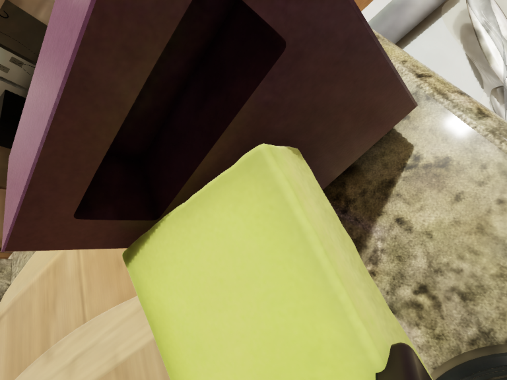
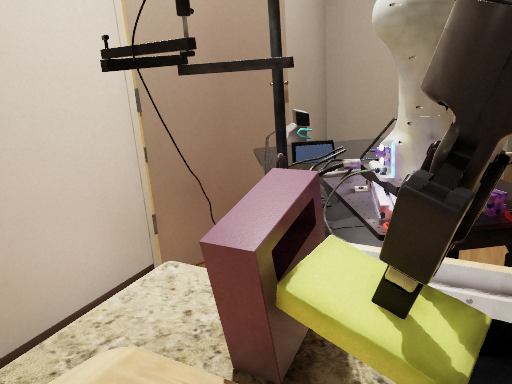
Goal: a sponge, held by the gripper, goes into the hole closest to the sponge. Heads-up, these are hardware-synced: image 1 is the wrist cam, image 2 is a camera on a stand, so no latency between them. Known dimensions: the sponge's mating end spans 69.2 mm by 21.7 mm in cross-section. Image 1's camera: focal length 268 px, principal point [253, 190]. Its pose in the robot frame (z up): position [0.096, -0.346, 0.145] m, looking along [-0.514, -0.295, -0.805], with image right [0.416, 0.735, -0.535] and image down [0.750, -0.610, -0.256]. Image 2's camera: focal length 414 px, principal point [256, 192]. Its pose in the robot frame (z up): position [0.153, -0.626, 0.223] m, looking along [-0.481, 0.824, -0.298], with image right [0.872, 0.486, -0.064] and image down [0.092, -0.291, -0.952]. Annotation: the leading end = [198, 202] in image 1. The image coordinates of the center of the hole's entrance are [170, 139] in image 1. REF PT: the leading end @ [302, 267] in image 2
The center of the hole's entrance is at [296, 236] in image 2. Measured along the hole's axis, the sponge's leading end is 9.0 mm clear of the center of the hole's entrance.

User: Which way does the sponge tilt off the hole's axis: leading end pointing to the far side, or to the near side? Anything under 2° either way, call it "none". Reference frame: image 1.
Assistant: Near side
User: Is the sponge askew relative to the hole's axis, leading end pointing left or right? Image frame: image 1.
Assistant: Left
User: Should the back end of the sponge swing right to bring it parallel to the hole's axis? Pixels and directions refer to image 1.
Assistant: No
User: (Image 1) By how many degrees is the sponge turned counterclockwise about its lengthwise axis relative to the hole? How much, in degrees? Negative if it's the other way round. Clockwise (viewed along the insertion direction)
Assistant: -0.4
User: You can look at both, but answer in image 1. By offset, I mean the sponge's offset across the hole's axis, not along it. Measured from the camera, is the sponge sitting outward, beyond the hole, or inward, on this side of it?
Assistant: Outward
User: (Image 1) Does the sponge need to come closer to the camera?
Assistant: Yes.
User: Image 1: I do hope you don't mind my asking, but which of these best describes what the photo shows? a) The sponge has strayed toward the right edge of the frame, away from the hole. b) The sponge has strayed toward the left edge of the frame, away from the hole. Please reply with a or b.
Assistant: a
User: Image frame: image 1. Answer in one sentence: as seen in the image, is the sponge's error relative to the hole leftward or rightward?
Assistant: Its error is rightward.
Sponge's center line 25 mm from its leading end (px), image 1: [232, 275]
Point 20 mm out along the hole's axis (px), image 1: [192, 195]
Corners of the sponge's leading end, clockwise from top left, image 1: [119, 250], [255, 137], [295, 143], [168, 237]
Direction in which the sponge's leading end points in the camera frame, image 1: [-0.45, -0.87, 0.21]
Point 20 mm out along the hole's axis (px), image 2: [322, 240]
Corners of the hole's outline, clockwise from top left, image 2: [313, 195], [316, 224], [277, 284], [271, 251]
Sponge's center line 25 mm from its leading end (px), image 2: [333, 285]
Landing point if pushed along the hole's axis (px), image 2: [291, 264]
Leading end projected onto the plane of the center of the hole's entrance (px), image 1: [190, 182]
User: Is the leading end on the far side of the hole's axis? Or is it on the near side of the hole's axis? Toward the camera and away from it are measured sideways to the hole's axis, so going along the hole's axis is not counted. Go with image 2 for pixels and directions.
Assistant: Near side
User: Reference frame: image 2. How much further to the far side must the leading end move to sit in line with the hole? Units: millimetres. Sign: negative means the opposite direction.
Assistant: 1
